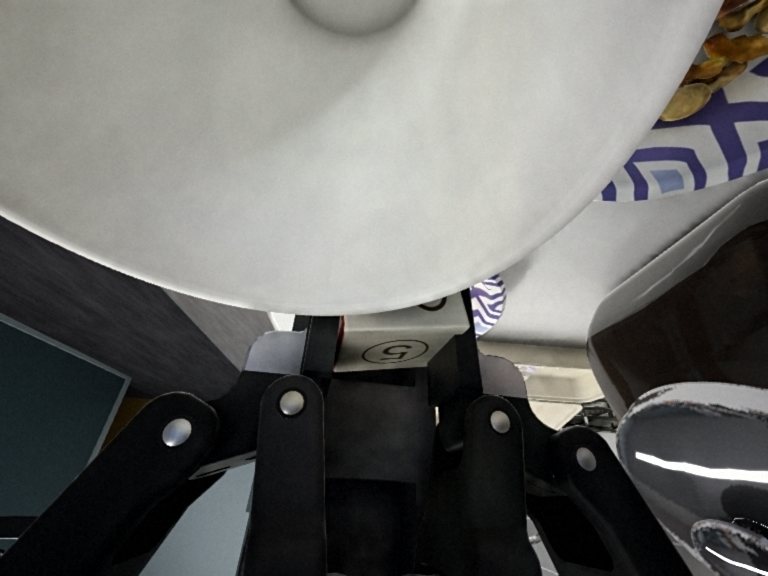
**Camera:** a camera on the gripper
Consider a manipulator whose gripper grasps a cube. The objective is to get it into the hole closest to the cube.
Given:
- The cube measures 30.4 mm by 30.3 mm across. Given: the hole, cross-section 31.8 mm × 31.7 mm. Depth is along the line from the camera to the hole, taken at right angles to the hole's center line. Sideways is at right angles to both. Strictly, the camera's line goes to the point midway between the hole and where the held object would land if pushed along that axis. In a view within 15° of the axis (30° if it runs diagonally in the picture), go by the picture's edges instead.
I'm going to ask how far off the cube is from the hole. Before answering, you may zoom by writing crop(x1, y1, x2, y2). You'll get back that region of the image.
crop(290, 270, 450, 430)
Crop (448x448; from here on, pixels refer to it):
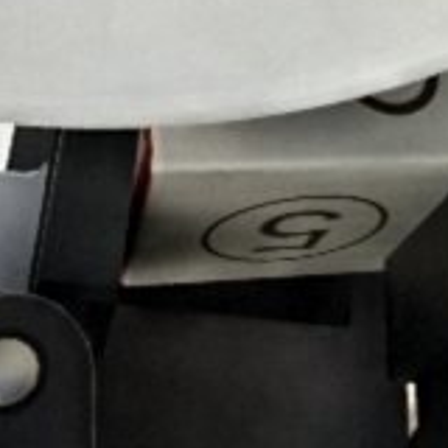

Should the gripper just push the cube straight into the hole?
No. Roll the cube 10° clockwise, as seen from its back end. Then slide it straight in.

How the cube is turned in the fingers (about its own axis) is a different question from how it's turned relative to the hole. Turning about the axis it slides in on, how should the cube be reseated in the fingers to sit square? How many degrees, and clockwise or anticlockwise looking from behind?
10 degrees clockwise

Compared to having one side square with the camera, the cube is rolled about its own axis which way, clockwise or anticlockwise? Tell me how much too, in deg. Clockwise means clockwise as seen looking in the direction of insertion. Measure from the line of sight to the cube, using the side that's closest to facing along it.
anticlockwise, 29°

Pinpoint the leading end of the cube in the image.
[245, 152]

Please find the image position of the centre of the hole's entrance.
[230, 189]

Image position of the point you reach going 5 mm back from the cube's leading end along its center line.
[253, 133]

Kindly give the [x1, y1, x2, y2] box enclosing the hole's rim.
[86, 64, 351, 328]

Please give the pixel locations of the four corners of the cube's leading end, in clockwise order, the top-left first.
[108, 41], [345, 42], [391, 271], [120, 288]

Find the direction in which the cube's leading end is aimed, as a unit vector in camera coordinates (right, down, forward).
[-0.21, 0.51, 0.83]

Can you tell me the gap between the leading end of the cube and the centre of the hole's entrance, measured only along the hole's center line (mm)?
11 mm

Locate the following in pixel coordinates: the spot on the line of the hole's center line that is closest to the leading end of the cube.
[247, 154]

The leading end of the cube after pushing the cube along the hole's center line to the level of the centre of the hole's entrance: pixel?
[228, 187]
